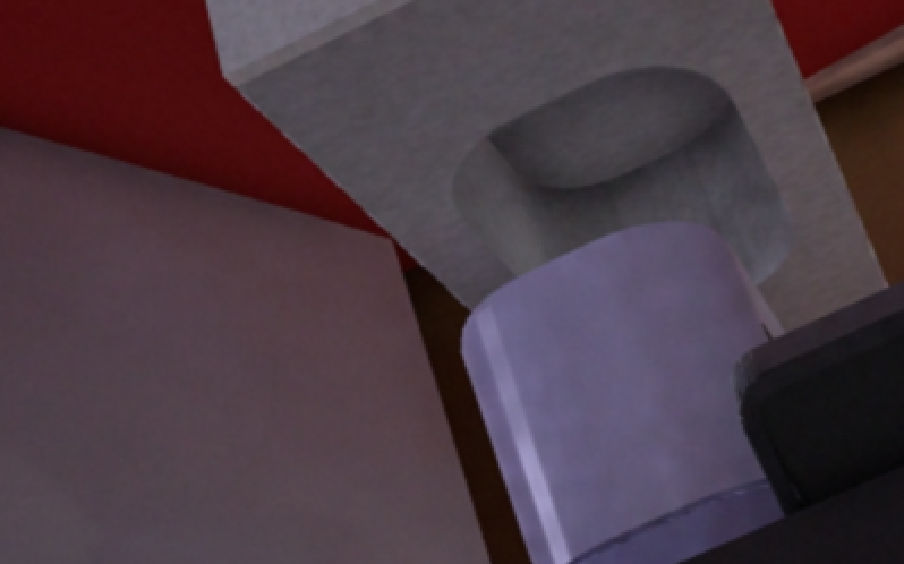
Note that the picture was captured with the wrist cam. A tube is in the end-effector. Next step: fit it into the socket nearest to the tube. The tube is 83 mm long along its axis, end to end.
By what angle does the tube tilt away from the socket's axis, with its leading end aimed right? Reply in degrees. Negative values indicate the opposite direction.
-2
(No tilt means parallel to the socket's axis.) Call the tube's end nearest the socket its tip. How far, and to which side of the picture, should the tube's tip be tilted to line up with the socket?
2° to the right
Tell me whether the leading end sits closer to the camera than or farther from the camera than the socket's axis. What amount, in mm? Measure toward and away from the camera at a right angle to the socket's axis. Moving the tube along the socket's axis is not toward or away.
Closer, 0.5 mm
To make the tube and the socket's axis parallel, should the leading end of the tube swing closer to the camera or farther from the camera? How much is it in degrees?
Farther, 4°
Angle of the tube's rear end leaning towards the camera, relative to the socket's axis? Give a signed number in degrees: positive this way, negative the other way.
-4
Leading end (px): (635, 338)
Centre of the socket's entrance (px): (638, 220)
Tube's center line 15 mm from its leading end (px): (700, 508)
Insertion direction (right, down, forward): [-0.30, -0.86, 0.41]
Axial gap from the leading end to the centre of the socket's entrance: 10.5 mm
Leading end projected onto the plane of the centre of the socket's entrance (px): (598, 230)
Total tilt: 4°
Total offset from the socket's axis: 3.4 mm
